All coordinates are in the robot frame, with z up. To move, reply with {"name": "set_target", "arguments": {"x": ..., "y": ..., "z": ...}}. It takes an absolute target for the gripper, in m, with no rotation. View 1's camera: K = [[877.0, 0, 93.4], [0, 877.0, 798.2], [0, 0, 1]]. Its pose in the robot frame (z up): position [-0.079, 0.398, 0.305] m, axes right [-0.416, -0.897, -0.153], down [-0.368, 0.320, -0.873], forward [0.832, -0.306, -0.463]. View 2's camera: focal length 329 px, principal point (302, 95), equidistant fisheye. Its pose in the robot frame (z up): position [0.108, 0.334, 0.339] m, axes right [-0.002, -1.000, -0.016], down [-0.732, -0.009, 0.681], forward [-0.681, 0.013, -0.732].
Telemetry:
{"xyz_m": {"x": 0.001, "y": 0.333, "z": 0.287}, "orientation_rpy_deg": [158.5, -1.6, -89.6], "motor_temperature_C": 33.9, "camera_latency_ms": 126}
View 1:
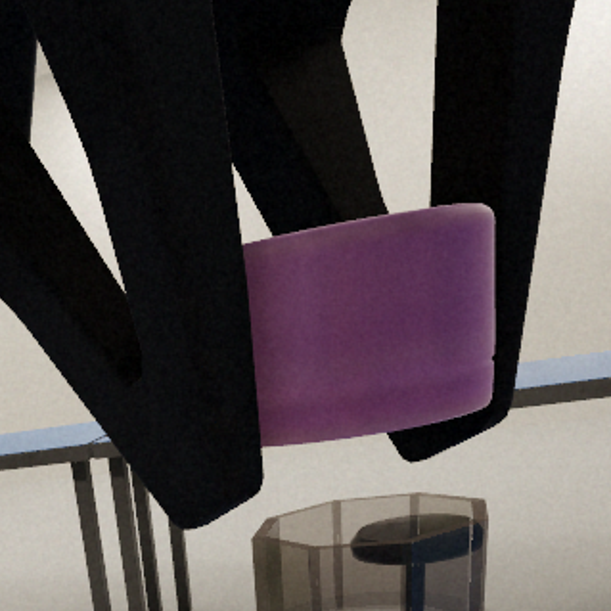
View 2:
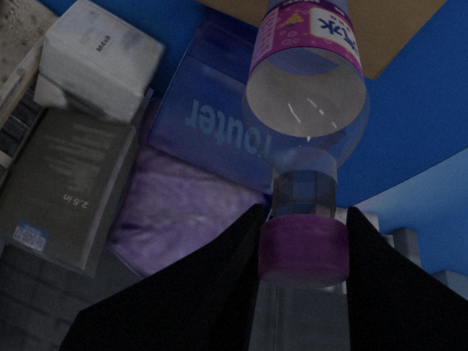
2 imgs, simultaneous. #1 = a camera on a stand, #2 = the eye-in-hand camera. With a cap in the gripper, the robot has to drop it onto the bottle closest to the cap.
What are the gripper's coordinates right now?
{"x": 0.001, "y": 0.333, "z": 0.287}
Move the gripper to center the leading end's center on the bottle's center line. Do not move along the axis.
{"name": "set_target", "arguments": {"x": -0.004, "y": 0.333, "z": 0.287}}
